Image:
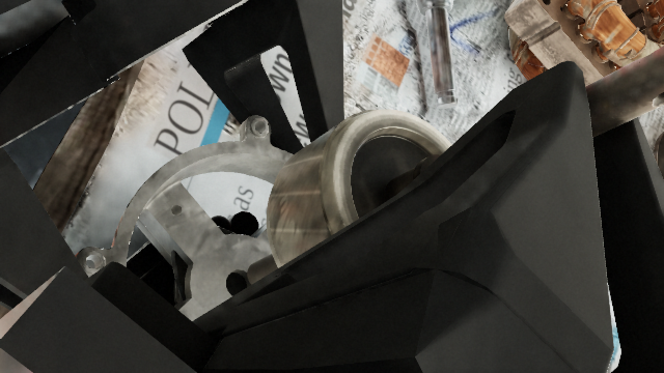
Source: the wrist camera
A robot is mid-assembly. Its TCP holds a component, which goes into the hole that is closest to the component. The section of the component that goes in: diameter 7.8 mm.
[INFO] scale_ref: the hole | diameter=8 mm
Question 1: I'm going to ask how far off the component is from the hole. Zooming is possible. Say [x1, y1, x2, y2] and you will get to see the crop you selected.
[200, 220, 310, 330]
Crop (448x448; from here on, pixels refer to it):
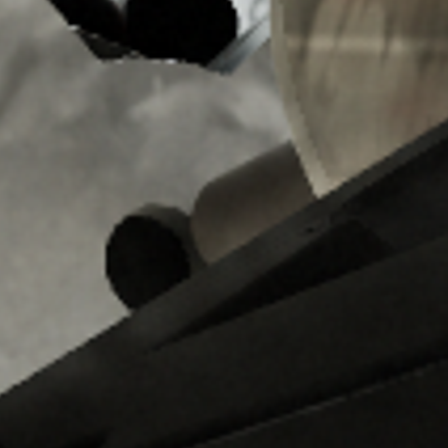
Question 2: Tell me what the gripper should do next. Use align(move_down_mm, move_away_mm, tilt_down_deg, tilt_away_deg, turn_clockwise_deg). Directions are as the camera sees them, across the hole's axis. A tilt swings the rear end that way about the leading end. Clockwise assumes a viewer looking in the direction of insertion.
align(0.1, -3.7, 2, -7, 0)
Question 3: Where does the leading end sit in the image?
(239, 227)
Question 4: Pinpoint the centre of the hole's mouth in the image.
(160, 262)
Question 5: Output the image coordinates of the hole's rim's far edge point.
(209, 242)
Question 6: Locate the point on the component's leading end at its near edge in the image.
(196, 245)
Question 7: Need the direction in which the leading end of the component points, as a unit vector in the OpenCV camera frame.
[-0.57, 0.34, 0.75]
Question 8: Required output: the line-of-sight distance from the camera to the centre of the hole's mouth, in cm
22.0 cm
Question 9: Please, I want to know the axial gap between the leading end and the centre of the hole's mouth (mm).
6
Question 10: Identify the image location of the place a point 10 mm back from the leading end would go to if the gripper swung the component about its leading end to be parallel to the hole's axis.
(300, 202)
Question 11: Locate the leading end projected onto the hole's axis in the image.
(196, 247)
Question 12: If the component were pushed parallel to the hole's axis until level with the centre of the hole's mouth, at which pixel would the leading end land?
(203, 242)
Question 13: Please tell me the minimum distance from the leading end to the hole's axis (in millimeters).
4
